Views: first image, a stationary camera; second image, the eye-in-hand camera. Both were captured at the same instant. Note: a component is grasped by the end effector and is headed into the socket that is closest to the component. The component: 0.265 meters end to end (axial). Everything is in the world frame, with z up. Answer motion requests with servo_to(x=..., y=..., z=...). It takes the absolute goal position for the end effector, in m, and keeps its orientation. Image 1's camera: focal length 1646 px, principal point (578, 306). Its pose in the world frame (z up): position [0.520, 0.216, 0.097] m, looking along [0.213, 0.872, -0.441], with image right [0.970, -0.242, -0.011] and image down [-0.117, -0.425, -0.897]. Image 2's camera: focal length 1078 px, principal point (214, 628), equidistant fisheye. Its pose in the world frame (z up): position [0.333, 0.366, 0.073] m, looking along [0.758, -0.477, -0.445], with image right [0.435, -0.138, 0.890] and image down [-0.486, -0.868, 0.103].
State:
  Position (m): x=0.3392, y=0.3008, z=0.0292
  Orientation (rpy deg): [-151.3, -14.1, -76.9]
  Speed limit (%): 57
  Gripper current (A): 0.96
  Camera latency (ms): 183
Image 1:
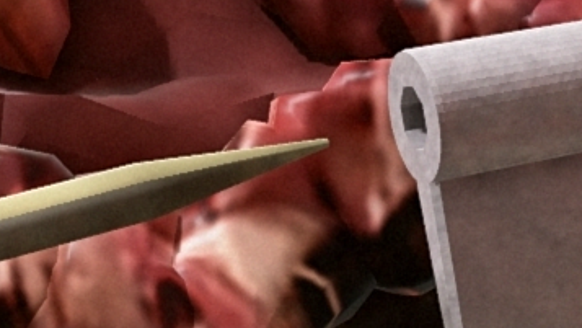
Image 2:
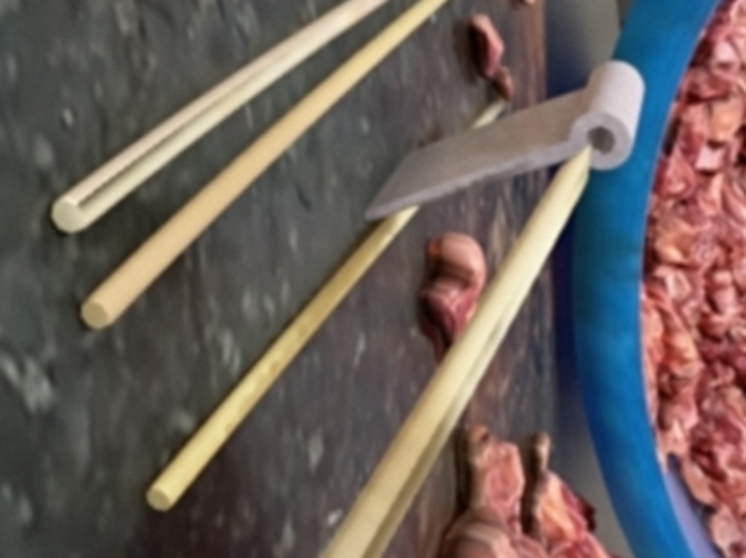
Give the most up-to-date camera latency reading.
183 ms
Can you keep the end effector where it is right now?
servo_to(x=0.3392, y=0.3008, z=0.0292)
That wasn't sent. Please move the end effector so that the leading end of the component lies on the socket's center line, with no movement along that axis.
servo_to(x=0.3395, y=0.2996, z=0.0304)
